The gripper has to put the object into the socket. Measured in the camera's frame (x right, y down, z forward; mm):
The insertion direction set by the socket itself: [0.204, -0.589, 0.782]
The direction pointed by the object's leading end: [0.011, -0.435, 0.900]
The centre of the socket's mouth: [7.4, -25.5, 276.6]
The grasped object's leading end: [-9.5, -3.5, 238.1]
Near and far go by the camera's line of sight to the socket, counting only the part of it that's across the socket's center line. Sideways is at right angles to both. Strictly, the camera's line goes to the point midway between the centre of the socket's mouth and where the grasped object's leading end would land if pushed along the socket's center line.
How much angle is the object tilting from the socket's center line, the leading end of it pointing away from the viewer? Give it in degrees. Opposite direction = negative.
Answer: 14

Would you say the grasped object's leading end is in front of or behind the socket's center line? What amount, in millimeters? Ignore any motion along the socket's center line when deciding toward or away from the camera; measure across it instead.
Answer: 3.0 mm in front

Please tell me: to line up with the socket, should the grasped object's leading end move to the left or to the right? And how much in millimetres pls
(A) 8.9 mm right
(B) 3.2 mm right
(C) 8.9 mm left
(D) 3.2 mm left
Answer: A

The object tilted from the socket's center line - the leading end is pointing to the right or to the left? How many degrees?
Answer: 7° left
